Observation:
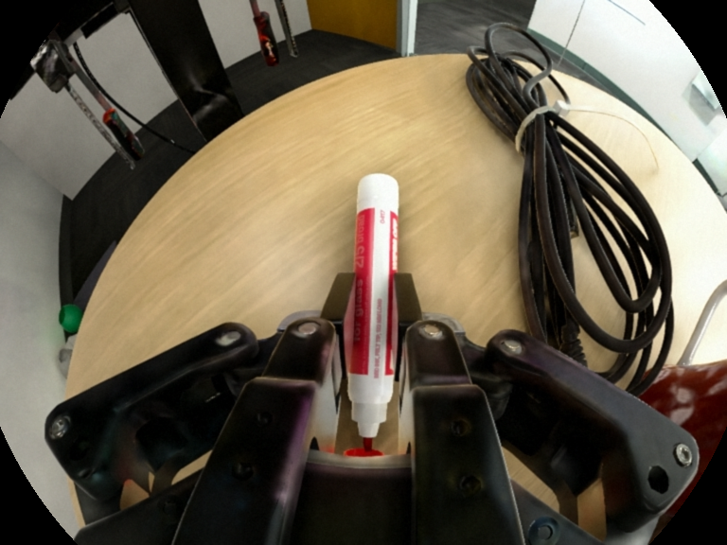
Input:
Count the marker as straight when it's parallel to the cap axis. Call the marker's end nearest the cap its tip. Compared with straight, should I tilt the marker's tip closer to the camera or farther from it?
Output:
Closer to the camera.
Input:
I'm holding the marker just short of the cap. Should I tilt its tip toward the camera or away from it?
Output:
Toward the camera.
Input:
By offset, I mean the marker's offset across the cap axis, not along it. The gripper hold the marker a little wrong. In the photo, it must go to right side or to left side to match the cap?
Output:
Left side
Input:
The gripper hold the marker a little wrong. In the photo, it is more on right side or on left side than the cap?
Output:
Right side
